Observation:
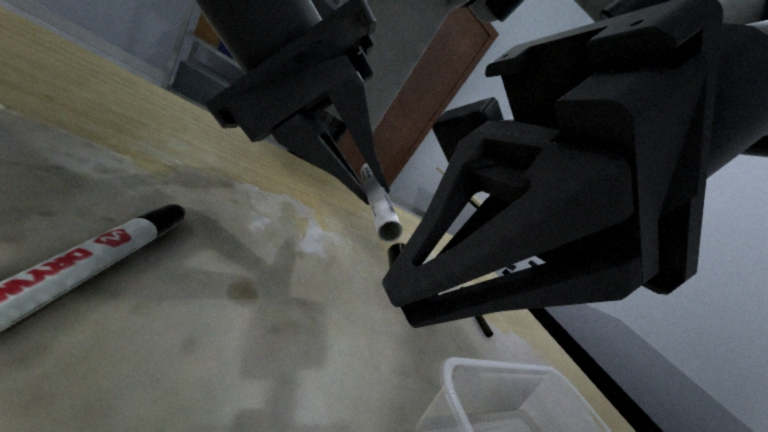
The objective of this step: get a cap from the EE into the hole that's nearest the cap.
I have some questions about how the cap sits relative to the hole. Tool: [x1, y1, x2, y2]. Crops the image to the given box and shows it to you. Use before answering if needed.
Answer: [340, 170, 440, 270]
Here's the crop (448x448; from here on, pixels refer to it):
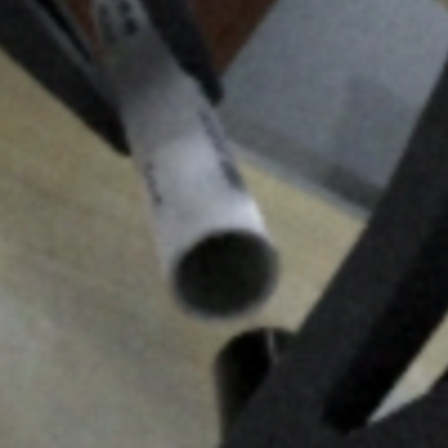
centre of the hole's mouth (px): (224, 276)
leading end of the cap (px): (263, 366)
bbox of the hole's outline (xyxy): [175, 233, 272, 317]
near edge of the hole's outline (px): (209, 237)
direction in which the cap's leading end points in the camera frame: [-0.09, -0.52, 0.85]
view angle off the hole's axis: 34°
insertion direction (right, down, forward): [-0.17, -0.47, 0.86]
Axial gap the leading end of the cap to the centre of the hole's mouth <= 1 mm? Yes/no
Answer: no
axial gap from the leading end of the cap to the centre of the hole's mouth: 16 mm
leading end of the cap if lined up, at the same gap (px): (252, 355)
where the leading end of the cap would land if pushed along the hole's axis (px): (234, 287)
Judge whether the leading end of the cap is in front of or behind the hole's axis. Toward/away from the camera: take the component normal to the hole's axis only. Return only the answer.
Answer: behind
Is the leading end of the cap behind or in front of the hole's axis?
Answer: behind
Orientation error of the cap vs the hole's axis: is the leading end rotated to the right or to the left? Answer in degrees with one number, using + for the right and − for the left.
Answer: 5
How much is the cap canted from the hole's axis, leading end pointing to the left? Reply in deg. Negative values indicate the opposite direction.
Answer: -5
